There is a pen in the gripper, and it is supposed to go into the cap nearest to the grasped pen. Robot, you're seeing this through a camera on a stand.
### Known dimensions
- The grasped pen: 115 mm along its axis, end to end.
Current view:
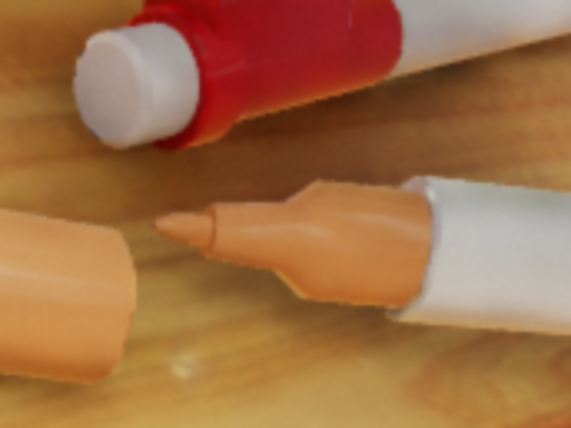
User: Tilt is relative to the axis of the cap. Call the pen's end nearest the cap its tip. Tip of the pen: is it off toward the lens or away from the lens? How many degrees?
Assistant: Away from the lens, 8°

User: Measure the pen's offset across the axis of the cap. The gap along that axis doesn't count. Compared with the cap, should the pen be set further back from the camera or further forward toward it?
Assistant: Further forward

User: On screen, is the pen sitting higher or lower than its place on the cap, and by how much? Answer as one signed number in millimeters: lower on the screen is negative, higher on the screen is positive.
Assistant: +7.3 mm

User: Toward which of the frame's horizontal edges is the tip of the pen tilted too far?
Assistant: Toward the bottom edge

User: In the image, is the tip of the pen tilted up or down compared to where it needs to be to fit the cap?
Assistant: down
